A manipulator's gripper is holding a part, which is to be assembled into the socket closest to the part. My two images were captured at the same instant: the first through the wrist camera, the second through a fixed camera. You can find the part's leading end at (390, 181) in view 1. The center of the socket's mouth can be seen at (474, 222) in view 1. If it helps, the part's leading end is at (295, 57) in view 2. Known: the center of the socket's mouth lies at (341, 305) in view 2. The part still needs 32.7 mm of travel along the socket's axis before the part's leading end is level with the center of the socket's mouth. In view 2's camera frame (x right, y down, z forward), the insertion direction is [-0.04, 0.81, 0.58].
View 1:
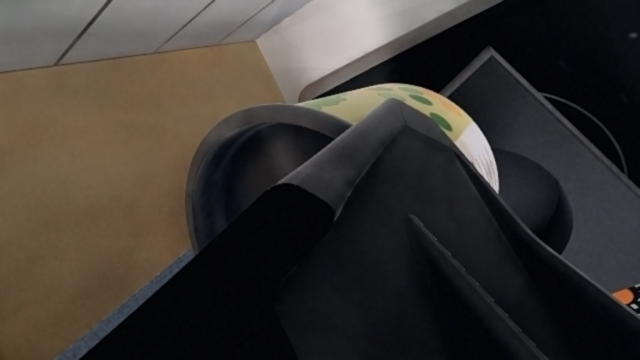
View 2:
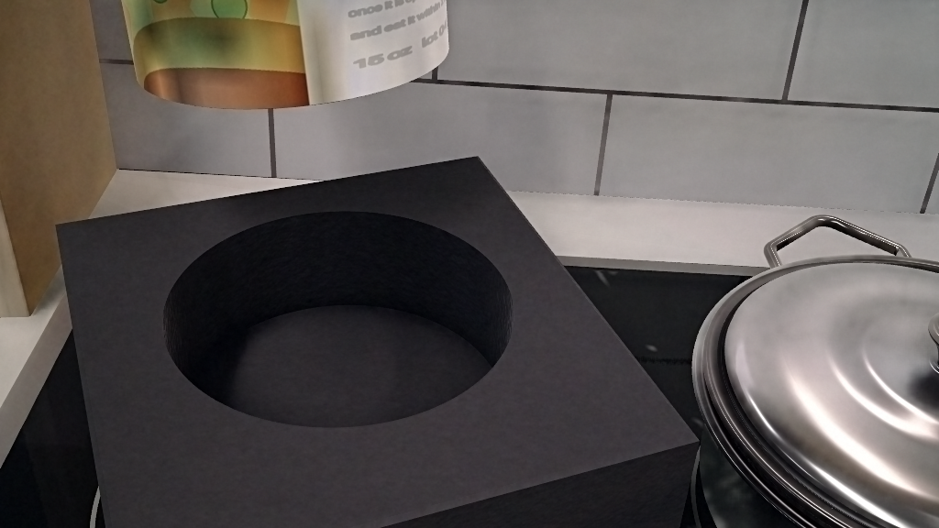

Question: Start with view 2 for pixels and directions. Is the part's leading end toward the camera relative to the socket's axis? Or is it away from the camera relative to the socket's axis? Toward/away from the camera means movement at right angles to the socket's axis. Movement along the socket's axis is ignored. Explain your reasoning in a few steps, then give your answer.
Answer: View 2: leading end at (295, 57), socket at (341, 305)
View 1: leading end at (390, 181), socket at (474, 222)
Let g be the gap along the axis, d the offset away from view 2's camera, and s the offset to the right in view 2
s ≈ -6.9 mm
In view 2 it looks 51.1 mm out along the axis: 0.79 g + 0.61 d + 0.01 s = 51.1
In view 1 it looks -11.5 mm out along the axis: 0.52 g - 0.76 d - 0.39 s = -11.5
Solving: g = 32.9 mm, d = 41.2 mm
=> Away
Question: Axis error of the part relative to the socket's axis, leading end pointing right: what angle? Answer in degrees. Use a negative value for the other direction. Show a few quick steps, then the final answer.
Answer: Leading end at (295, 57)
10 mm back along its center line: (289, 9)
If it were straight, that would be at (292, 11)
The difference has a component of 3.6 px left
At about 5.05 px/mm, that's 3.6 / 5.05 = 0.7 mm
Its back end leans asin(0.7 / 10) = 4° that way, so its leading end points right
=> 4
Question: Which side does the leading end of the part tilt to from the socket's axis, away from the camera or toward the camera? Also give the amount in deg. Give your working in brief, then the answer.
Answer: If it were straight, the part would be seen about 65° from end-on
It's seen about 74° from end-on
Its back end leans 74 - 65 = 9° away from the camera, so its leading end points toward the camera
=> Toward, 9 degrees
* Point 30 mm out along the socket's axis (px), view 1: (473, 267)
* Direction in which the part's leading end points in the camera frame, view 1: [0.53, -0.32, 0.79]
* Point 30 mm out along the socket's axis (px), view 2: (336, 171)
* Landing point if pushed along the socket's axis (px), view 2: (302, 193)
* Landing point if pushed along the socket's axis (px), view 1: (407, 148)
